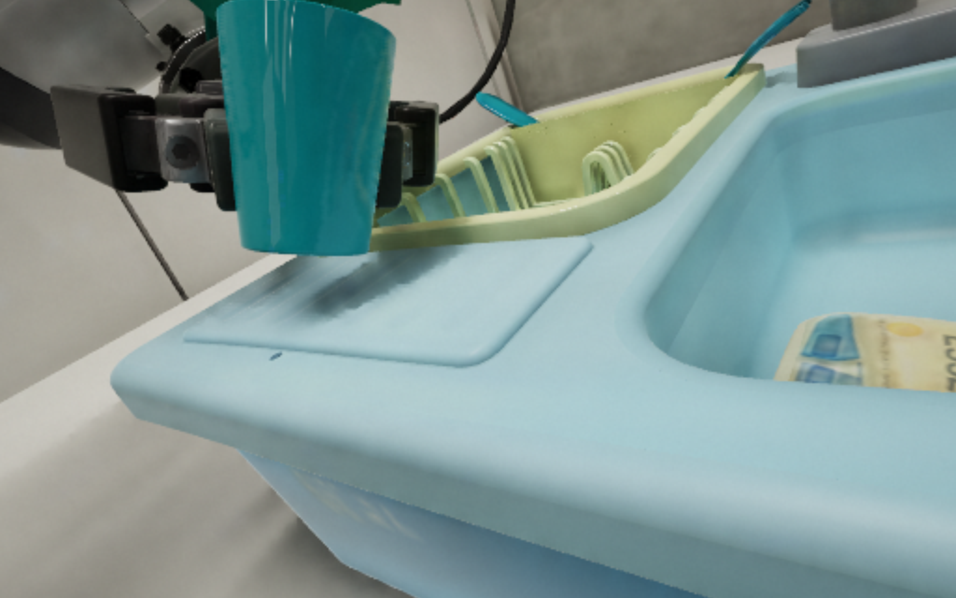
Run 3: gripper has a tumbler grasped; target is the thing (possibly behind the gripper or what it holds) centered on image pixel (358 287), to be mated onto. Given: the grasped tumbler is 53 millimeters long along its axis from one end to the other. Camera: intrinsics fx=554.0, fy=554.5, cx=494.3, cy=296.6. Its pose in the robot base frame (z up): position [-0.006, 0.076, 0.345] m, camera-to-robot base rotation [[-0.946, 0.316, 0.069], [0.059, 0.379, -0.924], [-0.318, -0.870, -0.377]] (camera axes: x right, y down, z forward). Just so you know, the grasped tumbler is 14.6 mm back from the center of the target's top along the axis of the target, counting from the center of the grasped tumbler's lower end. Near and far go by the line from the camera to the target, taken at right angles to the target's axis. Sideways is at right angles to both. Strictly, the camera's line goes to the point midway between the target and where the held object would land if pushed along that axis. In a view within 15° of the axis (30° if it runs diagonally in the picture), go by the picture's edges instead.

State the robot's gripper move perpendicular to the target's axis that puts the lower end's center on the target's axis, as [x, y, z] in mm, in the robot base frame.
[-6.9, -3.7, 0.0]
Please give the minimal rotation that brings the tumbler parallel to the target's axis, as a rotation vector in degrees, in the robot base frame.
[-14, 23, 0]
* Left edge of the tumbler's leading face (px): (240, 247)
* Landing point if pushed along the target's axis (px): (331, 300)
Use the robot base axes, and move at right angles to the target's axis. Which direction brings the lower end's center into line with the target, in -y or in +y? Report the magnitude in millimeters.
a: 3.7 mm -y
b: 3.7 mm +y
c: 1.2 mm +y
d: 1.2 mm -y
a
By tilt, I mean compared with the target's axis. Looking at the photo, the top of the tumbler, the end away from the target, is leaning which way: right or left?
right
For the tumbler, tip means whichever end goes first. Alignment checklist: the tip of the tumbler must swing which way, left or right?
right
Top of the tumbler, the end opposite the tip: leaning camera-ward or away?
Away
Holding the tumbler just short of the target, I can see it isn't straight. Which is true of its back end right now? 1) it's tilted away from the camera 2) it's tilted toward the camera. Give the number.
1
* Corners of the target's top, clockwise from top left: (172, 334), (305, 257), (601, 226), (474, 353)
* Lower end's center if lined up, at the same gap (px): (334, 237)
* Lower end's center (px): (306, 250)
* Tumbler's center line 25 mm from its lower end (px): (308, 149)
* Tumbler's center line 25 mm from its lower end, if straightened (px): (259, 155)
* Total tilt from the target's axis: 27°
